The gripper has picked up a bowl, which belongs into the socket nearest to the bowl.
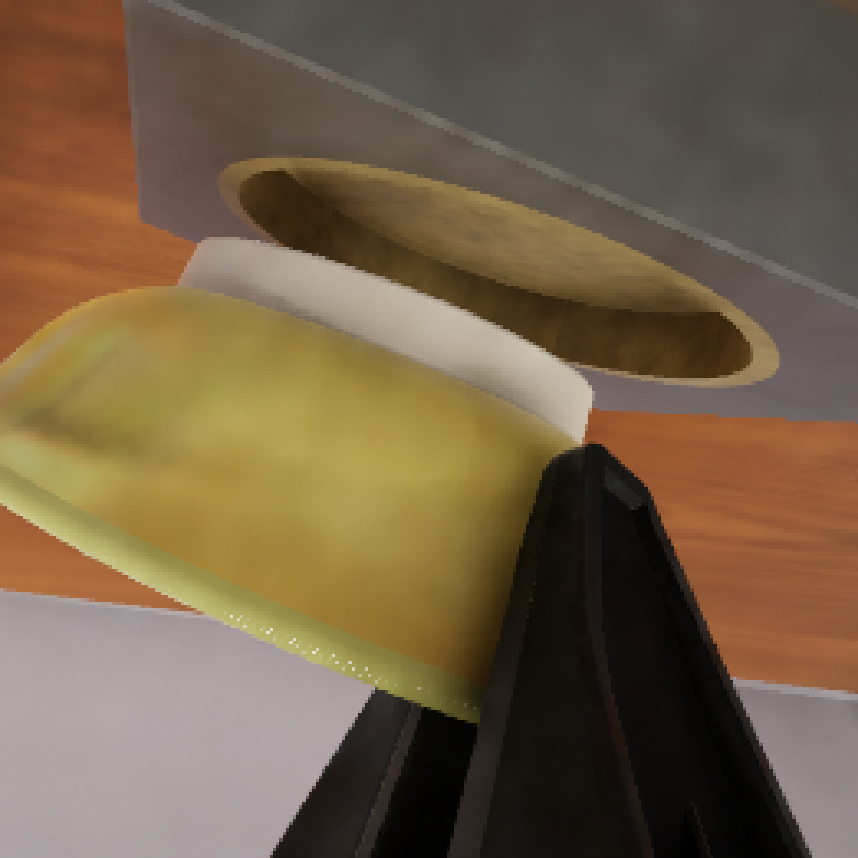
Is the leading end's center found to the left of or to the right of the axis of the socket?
left
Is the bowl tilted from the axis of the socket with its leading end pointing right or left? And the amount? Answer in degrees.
1 degree right
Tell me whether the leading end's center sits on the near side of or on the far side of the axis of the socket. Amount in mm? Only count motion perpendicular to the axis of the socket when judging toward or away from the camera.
Unclear from this view: somewhere between 12.0 mm to the near side and 1.0 mm to the near side. A closer look or another angle would help.
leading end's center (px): (388, 320)
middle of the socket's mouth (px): (473, 284)
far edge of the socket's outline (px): (451, 325)
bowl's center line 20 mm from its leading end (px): (345, 434)
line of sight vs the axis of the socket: 77 degrees
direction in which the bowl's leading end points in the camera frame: [0.37, -0.91, 0.18]
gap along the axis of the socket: 12.2 mm
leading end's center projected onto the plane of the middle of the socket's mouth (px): (412, 254)
